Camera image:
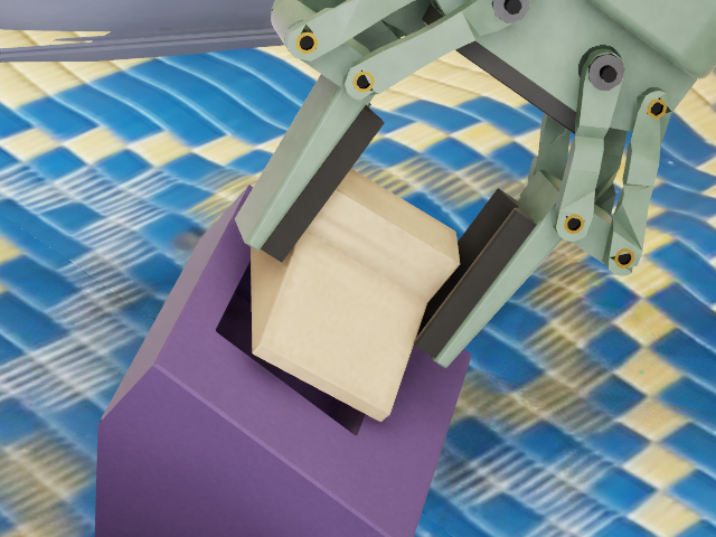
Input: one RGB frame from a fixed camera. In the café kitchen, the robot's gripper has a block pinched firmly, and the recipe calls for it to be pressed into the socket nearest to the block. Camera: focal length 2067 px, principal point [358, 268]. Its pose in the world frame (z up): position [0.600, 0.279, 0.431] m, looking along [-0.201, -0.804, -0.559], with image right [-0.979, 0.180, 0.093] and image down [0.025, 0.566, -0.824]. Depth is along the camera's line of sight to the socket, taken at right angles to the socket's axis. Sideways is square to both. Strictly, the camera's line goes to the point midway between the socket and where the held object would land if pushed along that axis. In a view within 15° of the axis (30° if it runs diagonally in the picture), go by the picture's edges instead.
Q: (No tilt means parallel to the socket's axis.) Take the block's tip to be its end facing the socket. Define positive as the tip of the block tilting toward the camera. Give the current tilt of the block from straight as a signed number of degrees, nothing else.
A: 3
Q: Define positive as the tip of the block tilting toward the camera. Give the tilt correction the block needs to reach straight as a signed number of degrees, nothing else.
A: -3
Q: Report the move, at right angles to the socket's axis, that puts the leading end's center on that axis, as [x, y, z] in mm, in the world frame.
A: [0.2, -0.2, 0.2]
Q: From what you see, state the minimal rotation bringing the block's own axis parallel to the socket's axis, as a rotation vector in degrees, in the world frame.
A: [-1, 4, -1]
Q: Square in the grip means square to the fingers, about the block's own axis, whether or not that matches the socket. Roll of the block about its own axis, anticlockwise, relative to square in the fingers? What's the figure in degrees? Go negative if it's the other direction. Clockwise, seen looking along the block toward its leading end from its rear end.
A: 7
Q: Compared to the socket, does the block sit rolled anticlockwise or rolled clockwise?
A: Anticlockwise
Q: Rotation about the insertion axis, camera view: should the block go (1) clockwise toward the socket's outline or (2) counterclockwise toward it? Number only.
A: 1
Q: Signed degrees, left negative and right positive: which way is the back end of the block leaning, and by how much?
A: +3°
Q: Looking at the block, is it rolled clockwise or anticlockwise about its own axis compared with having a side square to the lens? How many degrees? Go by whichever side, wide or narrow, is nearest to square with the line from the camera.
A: Anticlockwise, 33 deg
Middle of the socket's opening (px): [308, 333]
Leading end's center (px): [314, 328]
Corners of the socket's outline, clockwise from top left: [262, 235], [394, 335], [356, 436], [214, 330]
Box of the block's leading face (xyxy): [249, 237, 381, 422]
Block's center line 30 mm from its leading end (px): [380, 269]
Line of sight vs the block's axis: 58 deg
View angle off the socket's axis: 54 deg
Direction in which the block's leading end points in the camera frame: [-0.64, 0.58, 0.50]
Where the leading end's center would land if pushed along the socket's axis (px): [309, 334]
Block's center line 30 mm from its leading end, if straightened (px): [374, 268]
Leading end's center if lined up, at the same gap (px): [314, 328]
